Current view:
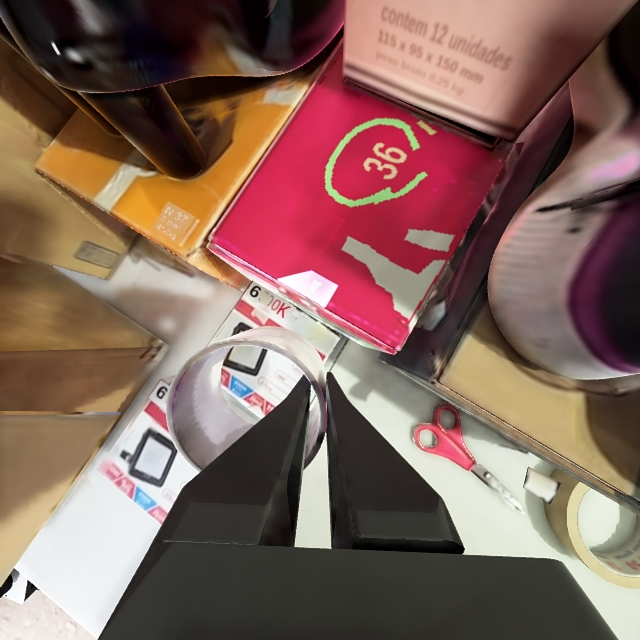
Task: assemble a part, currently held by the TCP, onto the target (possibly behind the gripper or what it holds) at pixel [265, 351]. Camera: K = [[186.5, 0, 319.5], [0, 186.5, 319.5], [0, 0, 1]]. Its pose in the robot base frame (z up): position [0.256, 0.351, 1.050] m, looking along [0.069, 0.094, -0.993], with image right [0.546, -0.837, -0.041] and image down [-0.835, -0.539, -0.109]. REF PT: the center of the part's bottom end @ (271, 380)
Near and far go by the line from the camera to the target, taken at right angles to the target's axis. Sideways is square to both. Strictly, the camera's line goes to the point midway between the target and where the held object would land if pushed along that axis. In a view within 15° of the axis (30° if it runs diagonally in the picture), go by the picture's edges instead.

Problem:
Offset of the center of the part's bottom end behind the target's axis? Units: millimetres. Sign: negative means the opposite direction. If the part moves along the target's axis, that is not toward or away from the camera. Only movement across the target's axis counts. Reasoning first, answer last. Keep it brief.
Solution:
Leading end at (271, 380), target at (265, 351)
Gap along the axis ≈ 42.5 mm
Pushed straight on, it lands at (284, 370)
Its miss has a component of 11.4 px toward the viewer
Scale that way ≈ 1.05 px/mm
Offset = 11.4 / 1.05 = 10.9 mm
Answer: -10.9

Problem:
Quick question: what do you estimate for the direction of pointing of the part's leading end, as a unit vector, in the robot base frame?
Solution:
[0.17, 0.13, -0.98]

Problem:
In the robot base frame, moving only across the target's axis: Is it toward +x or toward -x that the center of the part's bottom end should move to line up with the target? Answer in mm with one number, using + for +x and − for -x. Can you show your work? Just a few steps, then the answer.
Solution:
Move toward the bottom of the picture ≈ -23.4 mm, along [-0.58, -0.81, 0.00]
Move away from the viewer ≈ 10.9 mm, along [-0.81, 0.58, 0.00]
x: -23.4 × -0.58 + 10.9 × -0.81 = 4.7 mm
Answer: +4.7

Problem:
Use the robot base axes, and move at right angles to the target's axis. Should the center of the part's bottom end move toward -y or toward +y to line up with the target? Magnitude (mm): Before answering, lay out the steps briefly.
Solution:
Move toward the bottom of the picture ≈ -23.4 mm, along [-0.58, -0.81, 0.00]
Move away from the viewer ≈ 10.9 mm, along [-0.81, 0.58, 0.00]
y: -23.4 × -0.81 + 10.9 × 0.58 = 25.3 mm
Answer: 25.3 mm +y

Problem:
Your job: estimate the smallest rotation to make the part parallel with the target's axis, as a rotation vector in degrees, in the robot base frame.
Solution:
[-8, 10, 0]

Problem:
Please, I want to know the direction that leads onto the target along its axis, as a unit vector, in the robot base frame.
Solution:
[0.00, 0.00, -1.00]

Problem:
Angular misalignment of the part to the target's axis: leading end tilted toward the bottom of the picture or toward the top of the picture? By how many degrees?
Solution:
12 deg up

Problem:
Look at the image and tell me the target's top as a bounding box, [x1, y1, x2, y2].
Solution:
[190, 277, 342, 433]

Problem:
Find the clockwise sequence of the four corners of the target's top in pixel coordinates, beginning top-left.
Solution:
(252, 277), (342, 335), (279, 433), (190, 367)

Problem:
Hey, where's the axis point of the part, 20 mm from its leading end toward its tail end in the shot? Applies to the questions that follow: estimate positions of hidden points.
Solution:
(261, 394)

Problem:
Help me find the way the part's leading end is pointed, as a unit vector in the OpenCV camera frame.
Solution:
[0.02, -0.10, 0.99]

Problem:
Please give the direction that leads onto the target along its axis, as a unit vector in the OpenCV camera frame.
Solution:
[0.04, 0.11, 0.99]

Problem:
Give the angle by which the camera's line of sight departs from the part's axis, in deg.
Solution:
28

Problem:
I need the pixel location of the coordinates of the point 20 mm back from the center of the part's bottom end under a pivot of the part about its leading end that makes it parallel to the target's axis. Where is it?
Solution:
(261, 387)
